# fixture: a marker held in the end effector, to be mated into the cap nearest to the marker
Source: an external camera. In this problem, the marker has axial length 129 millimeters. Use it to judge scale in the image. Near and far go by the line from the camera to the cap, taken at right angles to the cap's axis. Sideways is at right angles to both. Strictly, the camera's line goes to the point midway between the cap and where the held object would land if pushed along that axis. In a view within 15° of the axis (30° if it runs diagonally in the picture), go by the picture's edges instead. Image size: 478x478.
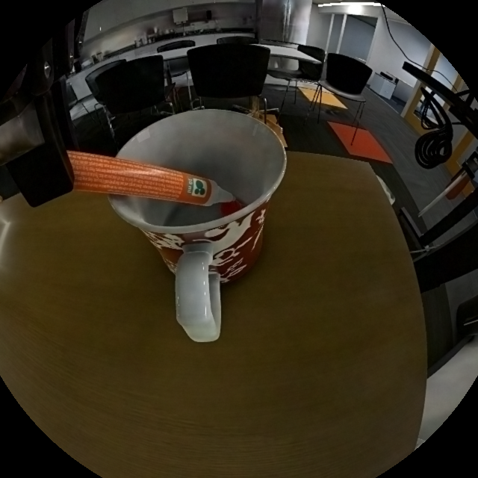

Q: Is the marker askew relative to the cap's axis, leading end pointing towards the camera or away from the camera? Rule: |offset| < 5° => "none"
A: none

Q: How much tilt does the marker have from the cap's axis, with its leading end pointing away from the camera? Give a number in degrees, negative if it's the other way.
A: -4

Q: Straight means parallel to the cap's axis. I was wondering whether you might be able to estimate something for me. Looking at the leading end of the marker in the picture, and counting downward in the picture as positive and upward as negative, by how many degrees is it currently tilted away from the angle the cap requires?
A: -5°

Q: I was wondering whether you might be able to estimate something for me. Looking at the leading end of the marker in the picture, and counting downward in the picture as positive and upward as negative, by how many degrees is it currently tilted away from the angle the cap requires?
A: -5°

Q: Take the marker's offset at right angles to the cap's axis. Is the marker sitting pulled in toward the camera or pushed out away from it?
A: Pulled in toward the camera, 4.9 mm.

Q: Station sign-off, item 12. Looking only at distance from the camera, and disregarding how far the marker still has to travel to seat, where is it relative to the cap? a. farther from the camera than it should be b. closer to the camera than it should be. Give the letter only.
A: b

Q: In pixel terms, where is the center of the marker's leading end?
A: (234, 198)

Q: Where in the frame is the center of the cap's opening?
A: (228, 207)

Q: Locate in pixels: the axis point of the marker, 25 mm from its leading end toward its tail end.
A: (208, 193)

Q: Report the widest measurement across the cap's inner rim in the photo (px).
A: 17

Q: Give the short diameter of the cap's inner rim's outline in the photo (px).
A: 13

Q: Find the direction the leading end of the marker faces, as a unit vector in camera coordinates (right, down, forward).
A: [0.62, -0.01, 0.78]

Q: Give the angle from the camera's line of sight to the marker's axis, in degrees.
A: 41

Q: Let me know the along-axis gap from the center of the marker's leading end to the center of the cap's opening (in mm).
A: 3.2

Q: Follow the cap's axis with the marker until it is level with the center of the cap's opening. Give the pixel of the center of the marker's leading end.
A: (236, 199)

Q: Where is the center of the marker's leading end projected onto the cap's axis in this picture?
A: (226, 206)
